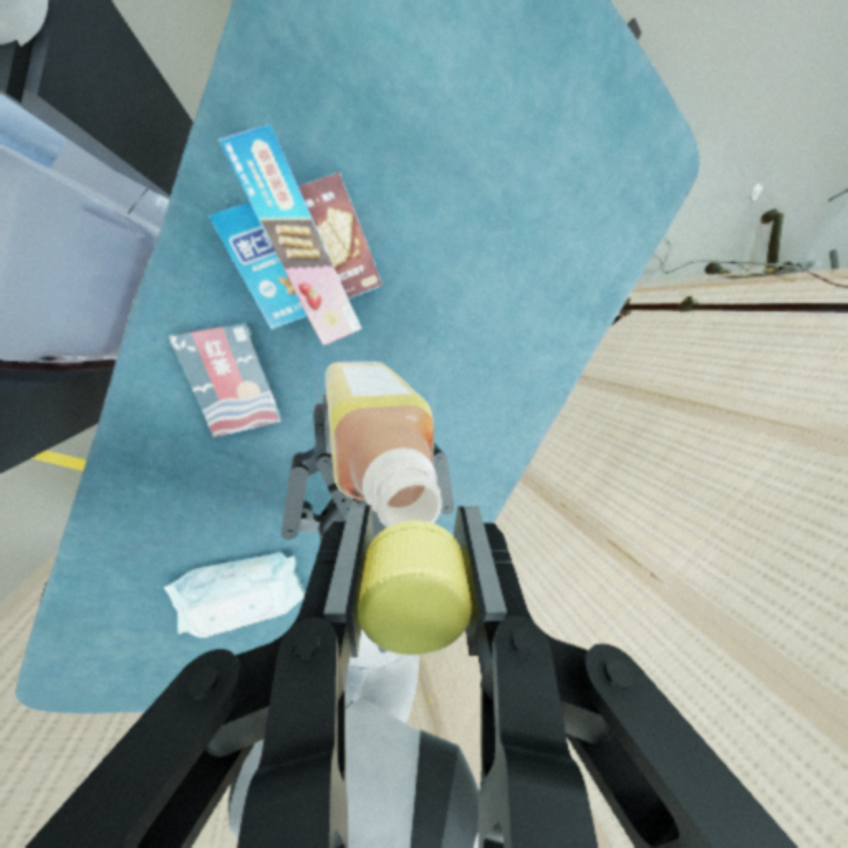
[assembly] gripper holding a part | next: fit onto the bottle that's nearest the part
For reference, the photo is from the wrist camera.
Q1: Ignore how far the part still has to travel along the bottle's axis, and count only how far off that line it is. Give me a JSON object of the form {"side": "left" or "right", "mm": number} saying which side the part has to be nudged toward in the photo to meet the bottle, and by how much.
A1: {"side": "right", "mm": 6.2}
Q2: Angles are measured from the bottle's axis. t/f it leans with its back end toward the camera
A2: true
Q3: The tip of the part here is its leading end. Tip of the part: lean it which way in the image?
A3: Left
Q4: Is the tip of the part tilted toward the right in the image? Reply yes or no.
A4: yes
